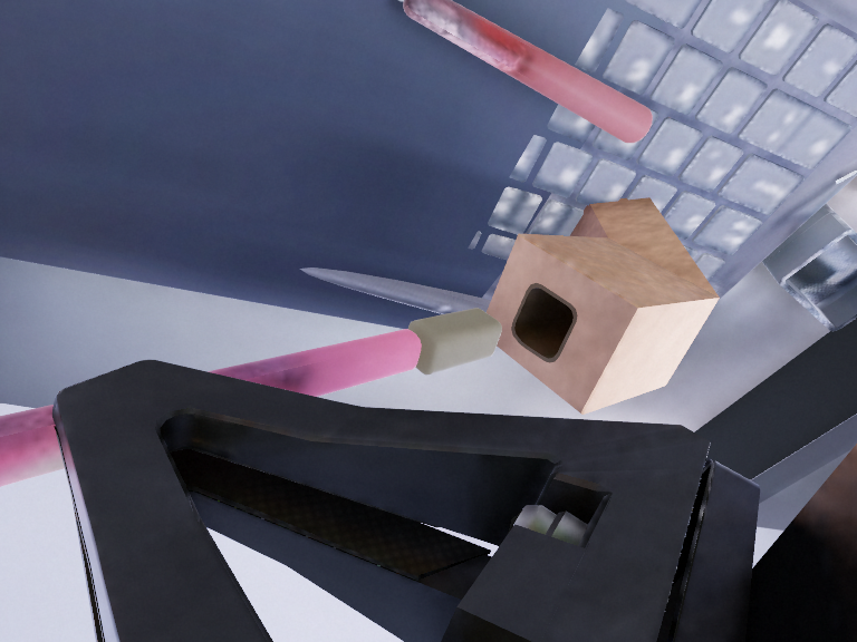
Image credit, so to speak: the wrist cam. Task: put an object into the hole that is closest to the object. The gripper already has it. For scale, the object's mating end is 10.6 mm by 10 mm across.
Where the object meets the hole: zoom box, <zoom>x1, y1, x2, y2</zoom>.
<zoom>350, 230, 630, 510</zoom>
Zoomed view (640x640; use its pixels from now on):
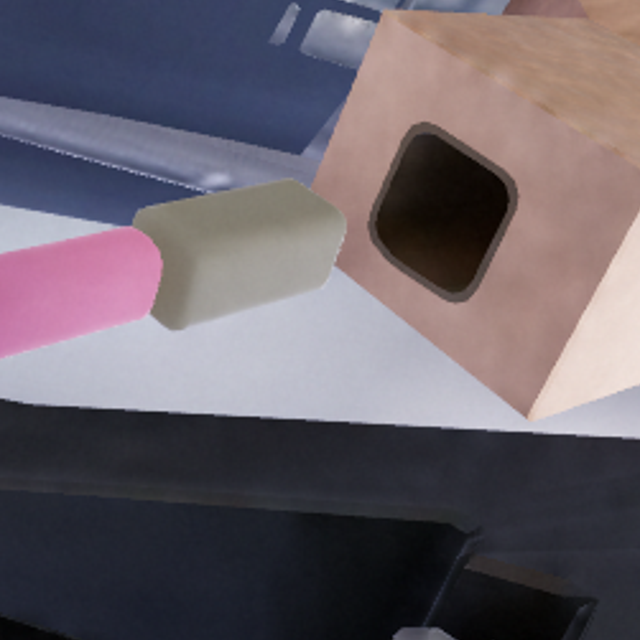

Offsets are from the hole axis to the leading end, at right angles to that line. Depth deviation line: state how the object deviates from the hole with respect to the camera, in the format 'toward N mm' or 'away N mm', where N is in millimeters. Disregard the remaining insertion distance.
away 3.2 mm

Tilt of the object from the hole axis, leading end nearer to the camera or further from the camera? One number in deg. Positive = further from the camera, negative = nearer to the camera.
0

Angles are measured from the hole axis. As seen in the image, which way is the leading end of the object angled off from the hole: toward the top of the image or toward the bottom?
top

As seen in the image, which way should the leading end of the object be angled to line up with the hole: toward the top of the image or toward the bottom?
bottom
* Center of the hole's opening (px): (438, 213)
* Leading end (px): (307, 232)
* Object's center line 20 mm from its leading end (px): (173, 267)
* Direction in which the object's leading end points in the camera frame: [0.72, -0.16, 0.68]
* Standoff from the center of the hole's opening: 19.4 mm
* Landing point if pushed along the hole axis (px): (416, 218)
